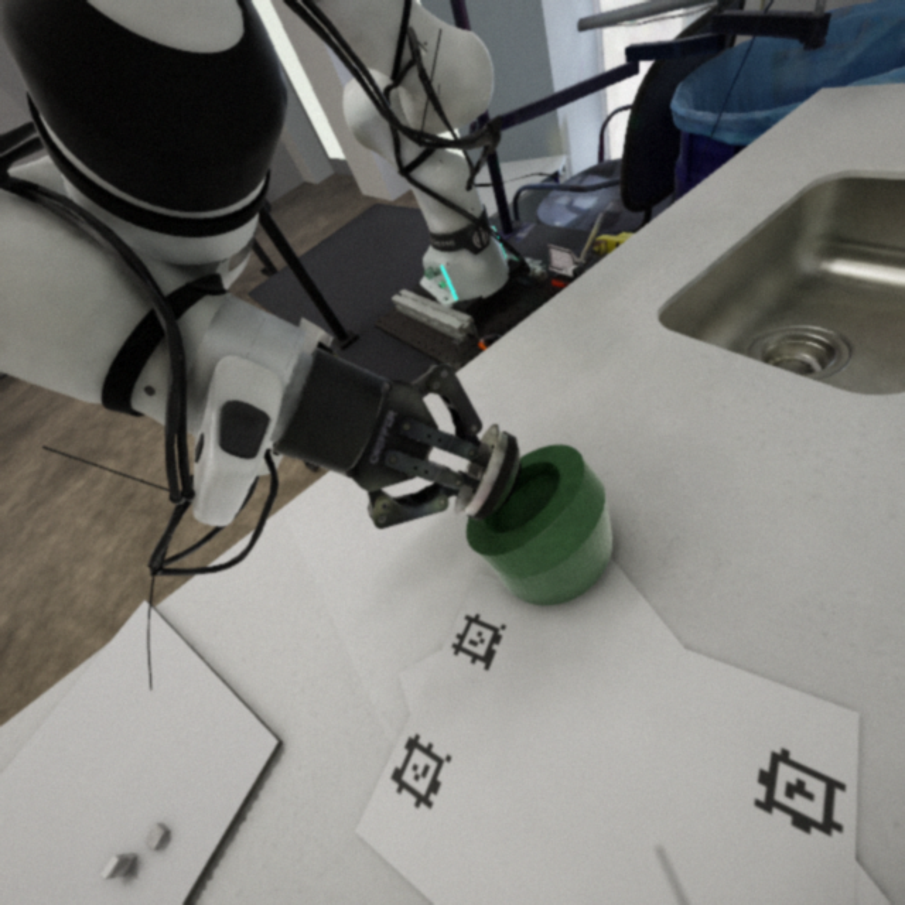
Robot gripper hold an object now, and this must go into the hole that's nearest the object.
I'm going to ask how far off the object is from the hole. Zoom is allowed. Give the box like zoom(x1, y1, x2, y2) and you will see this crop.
zoom(440, 440, 590, 590)
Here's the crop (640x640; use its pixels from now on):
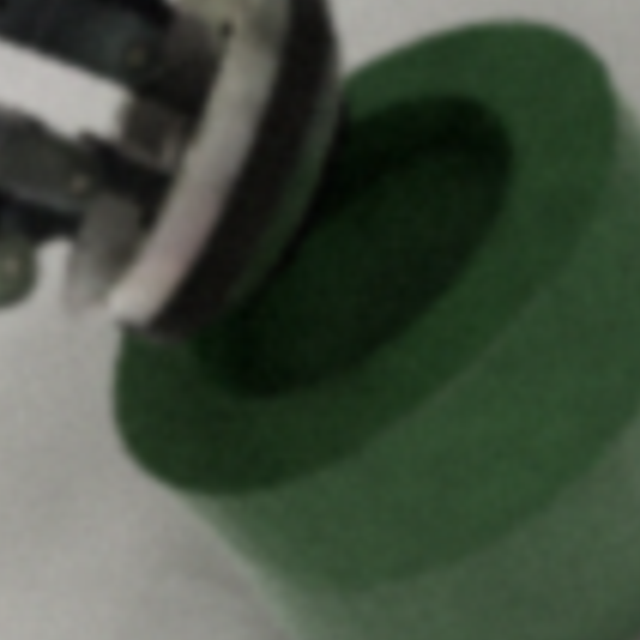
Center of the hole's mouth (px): (343, 239)
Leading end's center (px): (296, 188)
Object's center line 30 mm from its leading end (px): (157, 128)
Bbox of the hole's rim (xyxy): [190, 94, 512, 396]
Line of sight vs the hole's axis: 60°
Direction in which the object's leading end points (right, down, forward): [0.91, 0.40, 0.13]
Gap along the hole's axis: 15 mm
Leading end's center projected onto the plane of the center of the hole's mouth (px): (343, 239)
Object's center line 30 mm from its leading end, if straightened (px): (200, 84)

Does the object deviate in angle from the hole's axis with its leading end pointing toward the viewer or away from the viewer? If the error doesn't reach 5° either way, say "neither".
Toward

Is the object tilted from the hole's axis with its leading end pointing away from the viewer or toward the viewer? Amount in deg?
Toward, 10°

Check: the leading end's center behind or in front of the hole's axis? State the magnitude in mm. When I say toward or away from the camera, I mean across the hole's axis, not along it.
Unclear from this view: somewhere between 5 mm in front and 5 mm behind. A closer look or another angle would help.
